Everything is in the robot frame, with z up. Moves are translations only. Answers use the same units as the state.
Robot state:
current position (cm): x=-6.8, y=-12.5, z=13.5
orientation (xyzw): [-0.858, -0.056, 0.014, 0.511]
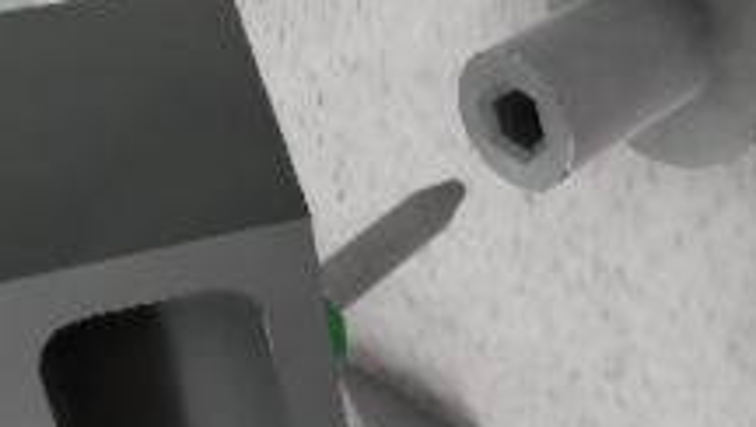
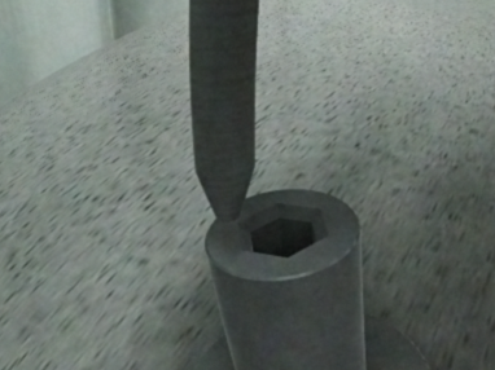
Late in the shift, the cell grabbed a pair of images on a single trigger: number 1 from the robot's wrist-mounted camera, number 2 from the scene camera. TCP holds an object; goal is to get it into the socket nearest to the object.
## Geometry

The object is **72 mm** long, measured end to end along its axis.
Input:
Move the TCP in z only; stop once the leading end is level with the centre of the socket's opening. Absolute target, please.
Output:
x=-6.8, y=-12.5, z=12.7
